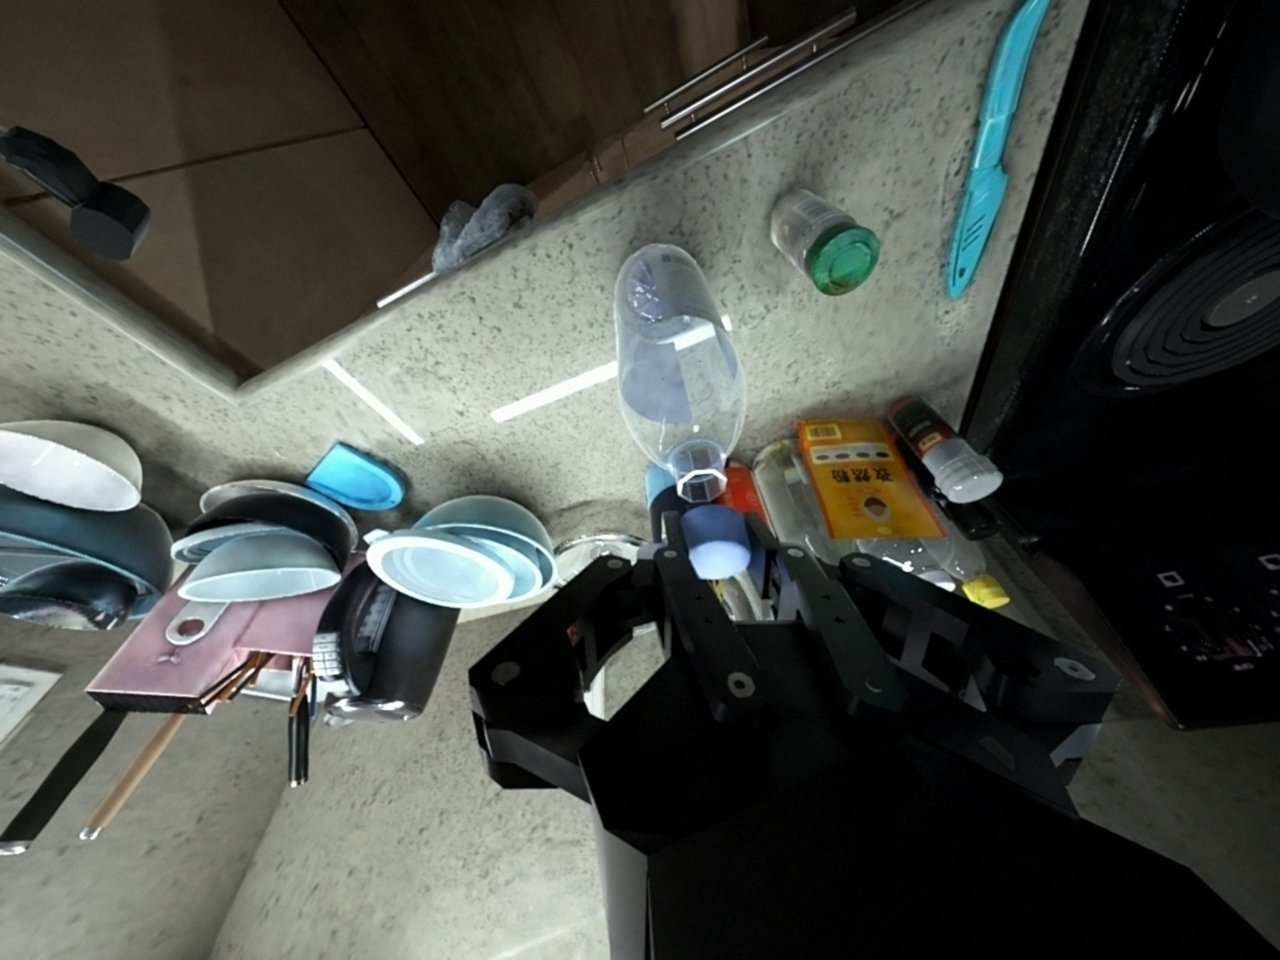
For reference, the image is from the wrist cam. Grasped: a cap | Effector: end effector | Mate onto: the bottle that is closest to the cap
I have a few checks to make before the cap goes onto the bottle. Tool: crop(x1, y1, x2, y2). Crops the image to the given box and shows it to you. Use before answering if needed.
crop(650, 430, 800, 580)
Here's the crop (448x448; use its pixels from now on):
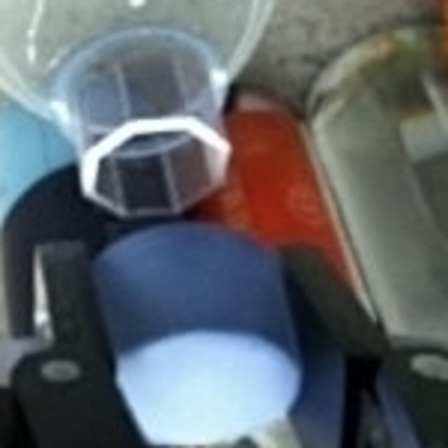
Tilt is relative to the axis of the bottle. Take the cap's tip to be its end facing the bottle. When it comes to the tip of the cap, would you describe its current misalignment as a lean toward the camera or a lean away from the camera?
Away
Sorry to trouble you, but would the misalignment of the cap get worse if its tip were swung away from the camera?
Yes
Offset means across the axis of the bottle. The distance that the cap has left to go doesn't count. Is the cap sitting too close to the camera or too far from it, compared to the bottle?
Too far
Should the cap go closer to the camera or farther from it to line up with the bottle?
Closer
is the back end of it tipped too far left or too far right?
left
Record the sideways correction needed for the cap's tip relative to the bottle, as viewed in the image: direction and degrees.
Left, 2°
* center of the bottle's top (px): (155, 170)
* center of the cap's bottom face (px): (179, 288)
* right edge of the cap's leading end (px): (280, 272)
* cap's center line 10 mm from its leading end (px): (188, 342)
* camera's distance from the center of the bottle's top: 18.3 cm
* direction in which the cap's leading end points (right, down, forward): [0.00, -0.69, 0.72]
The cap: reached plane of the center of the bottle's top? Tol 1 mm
no
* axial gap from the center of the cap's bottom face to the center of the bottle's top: 22.3 mm
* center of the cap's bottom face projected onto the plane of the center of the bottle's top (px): (154, 177)
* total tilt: 5°
